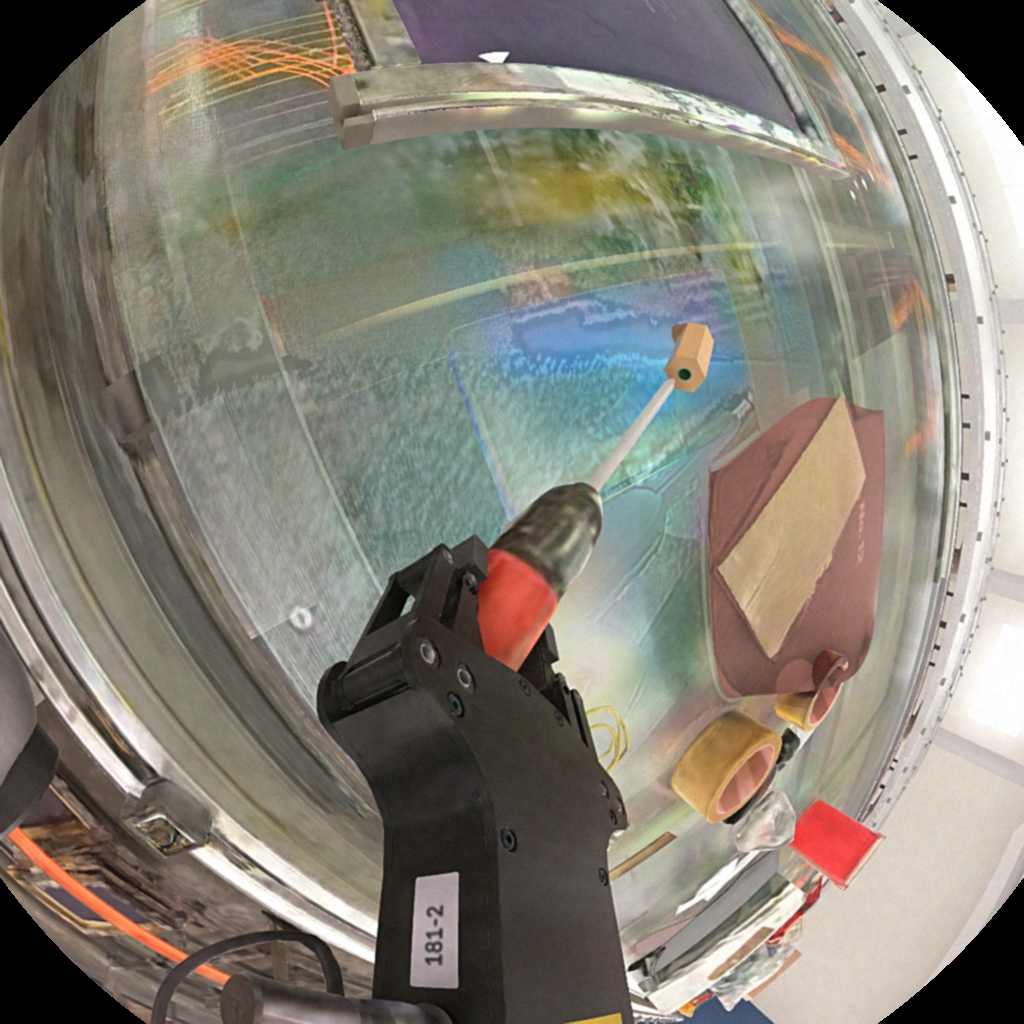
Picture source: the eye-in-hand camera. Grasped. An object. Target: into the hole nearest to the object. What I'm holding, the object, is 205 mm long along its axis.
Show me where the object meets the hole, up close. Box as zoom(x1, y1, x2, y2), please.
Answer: zoom(620, 340, 720, 440)
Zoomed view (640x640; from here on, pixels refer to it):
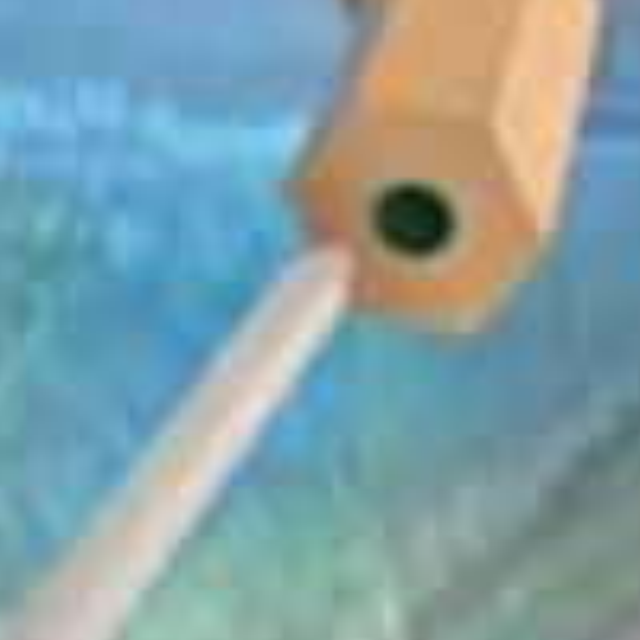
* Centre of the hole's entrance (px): [413, 220]
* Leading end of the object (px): [340, 254]
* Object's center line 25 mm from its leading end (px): [229, 409]
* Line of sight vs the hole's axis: 27.0 deg
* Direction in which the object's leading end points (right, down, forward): [0.59, -0.68, 0.45]
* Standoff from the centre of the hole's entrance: 2 mm
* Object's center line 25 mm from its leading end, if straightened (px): [285, 397]
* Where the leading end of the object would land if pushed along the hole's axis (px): [344, 242]
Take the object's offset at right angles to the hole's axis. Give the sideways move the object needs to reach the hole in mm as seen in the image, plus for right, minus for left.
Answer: +5 mm
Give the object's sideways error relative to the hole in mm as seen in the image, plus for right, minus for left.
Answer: -5 mm
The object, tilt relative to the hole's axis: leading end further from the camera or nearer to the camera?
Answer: Nearer
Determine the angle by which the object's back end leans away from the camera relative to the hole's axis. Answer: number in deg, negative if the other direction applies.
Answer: 7.3
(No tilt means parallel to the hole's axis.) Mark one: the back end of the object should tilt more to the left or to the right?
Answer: right
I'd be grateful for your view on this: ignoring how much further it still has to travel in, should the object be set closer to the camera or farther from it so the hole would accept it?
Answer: closer
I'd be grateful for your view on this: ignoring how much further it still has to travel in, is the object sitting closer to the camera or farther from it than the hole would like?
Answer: farther
